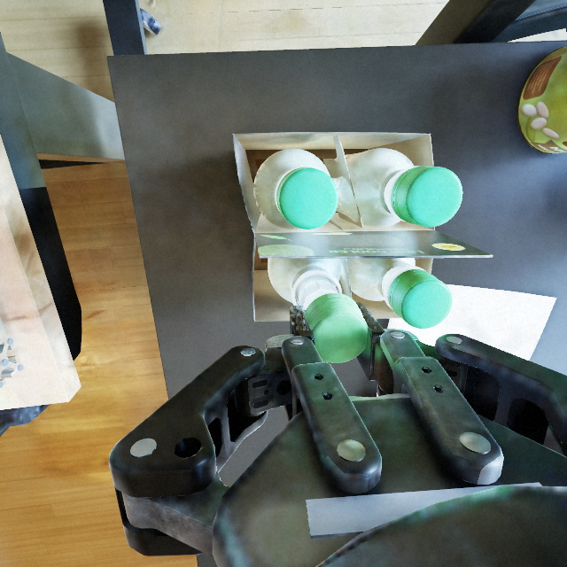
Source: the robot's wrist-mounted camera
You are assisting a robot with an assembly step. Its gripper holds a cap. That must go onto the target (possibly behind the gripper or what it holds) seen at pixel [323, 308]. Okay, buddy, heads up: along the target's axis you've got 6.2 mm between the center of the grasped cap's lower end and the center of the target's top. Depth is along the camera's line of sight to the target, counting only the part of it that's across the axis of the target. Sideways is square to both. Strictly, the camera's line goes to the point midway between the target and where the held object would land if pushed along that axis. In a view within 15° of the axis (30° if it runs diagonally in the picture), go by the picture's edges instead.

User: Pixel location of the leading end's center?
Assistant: x=331, y=318
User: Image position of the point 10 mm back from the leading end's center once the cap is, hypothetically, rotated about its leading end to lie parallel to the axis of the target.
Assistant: x=336, y=327
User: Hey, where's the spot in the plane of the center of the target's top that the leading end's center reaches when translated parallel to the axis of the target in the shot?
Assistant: x=329, y=313
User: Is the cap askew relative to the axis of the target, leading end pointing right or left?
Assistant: right
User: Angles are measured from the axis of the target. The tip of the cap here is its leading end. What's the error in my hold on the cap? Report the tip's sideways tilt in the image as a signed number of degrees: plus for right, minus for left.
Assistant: 3°
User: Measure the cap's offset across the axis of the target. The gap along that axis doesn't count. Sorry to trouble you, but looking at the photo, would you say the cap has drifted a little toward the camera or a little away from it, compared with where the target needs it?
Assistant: away
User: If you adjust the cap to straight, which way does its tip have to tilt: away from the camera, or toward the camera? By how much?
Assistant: Away from the camera, 6 degrees
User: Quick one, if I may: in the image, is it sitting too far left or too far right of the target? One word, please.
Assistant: right
